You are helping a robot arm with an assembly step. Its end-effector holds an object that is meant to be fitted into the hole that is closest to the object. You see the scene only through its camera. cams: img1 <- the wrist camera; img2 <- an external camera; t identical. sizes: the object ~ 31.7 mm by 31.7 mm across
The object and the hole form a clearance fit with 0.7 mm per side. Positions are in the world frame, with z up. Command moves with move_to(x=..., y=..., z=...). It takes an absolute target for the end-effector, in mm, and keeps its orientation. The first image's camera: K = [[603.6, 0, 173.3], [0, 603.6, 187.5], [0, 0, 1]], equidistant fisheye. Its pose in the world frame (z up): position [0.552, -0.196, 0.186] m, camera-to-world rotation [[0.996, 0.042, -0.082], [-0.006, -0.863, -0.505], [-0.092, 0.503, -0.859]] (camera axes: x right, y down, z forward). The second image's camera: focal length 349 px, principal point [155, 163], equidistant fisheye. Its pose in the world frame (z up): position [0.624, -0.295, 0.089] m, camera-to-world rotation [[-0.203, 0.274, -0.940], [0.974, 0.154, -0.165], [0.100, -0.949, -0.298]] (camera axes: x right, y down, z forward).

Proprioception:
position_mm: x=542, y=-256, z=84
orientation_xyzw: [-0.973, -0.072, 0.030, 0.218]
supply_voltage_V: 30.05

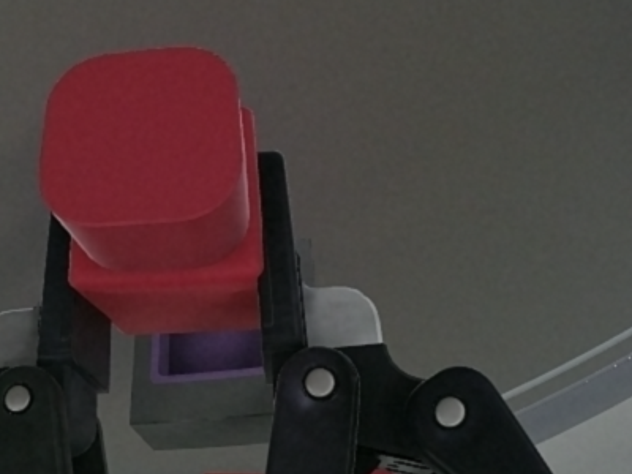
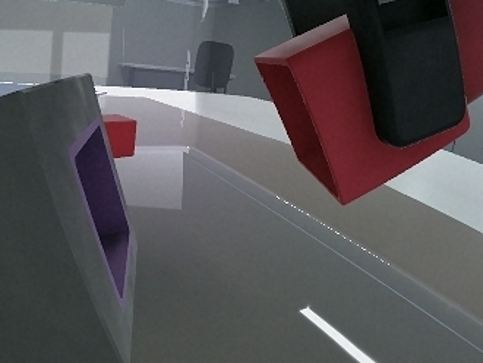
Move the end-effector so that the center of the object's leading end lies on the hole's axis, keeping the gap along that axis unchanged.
move_to(x=538, y=-253, z=74)
